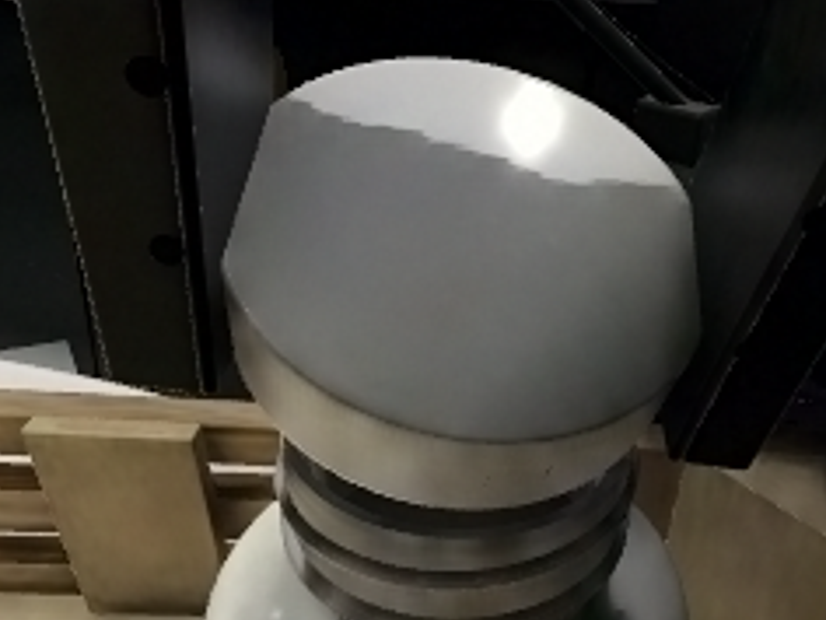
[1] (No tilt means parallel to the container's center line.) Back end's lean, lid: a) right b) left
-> a

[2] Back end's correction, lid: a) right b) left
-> b

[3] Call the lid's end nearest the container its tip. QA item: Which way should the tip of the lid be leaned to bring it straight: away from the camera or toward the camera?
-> The tip should be leaned 26° toward the camera.

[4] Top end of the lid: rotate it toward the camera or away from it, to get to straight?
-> Away

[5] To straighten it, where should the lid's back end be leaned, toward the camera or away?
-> It should be leaned away from the camera.
